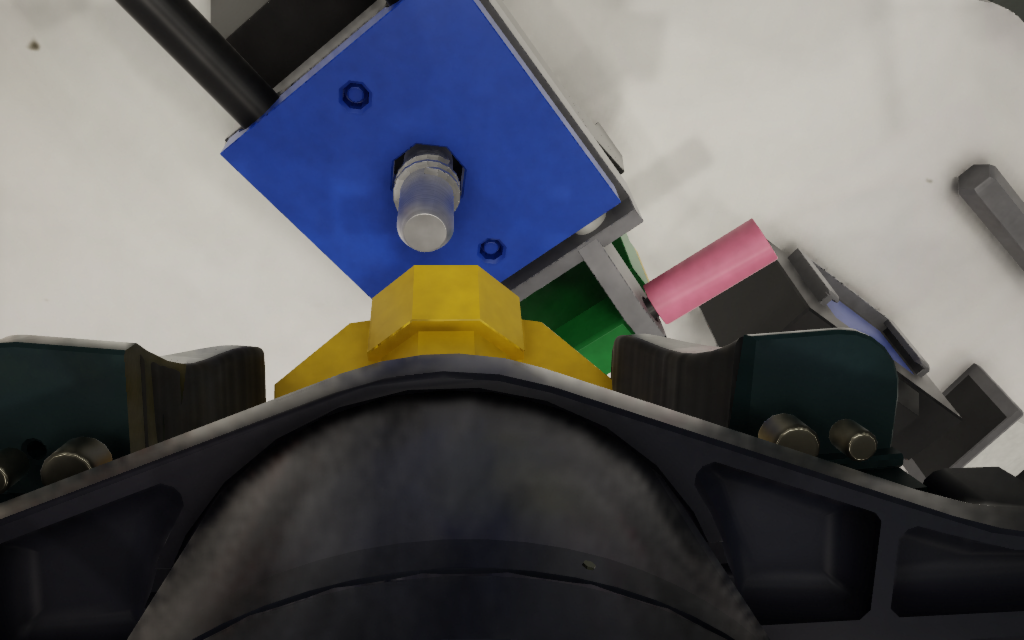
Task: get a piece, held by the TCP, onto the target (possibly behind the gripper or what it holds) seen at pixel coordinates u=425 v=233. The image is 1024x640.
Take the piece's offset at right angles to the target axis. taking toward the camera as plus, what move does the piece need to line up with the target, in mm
+2.4 mm

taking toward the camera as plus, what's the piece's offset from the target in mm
-2.4 mm

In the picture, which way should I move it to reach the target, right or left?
left

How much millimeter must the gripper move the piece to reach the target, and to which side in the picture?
5.9 mm to the left

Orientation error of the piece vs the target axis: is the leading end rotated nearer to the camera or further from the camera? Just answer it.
Nearer

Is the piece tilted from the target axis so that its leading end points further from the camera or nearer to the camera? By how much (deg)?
Nearer, 10°

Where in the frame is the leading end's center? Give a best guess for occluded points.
[446, 317]

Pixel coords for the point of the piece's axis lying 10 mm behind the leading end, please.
[446, 347]

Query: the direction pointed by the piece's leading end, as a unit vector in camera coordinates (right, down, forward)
[-0.06, -0.71, 0.71]

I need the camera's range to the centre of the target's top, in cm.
21.6 cm

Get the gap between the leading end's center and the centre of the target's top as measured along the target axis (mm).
37.0 mm

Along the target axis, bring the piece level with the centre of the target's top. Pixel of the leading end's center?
[446, 241]
